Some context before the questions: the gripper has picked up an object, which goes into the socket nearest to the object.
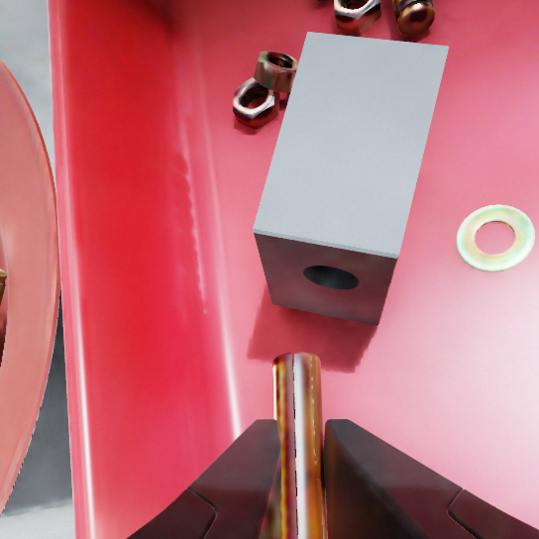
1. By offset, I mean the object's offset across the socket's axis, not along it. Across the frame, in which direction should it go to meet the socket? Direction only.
right
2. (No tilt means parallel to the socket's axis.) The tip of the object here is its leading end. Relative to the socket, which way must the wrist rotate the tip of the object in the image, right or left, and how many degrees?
Right, 15.0 degrees
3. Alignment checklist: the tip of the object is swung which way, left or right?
left
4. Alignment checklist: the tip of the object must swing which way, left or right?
right
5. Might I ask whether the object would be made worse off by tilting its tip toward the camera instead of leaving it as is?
No
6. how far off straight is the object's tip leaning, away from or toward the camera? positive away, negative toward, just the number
+8.4°
